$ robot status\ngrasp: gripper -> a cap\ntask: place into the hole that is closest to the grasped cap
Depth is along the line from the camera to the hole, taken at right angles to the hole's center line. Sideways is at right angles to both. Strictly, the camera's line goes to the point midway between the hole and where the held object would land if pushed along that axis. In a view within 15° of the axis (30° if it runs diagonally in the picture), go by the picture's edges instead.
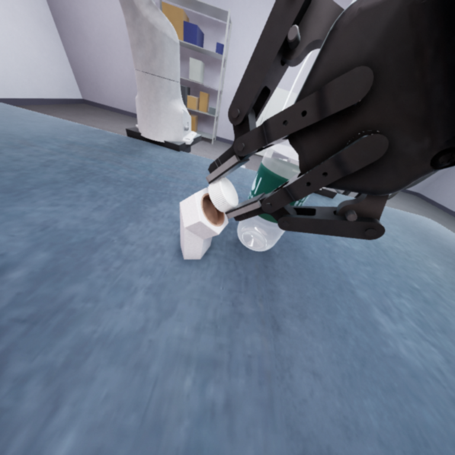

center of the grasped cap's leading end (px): (218, 197)
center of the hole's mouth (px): (213, 209)
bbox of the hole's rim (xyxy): [202, 195, 223, 224]
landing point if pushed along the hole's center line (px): (210, 202)
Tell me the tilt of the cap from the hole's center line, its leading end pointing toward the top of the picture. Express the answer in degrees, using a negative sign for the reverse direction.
-0.8
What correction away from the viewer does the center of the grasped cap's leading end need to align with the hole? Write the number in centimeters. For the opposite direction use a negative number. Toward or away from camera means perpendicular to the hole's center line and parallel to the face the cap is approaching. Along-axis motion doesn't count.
+0.02
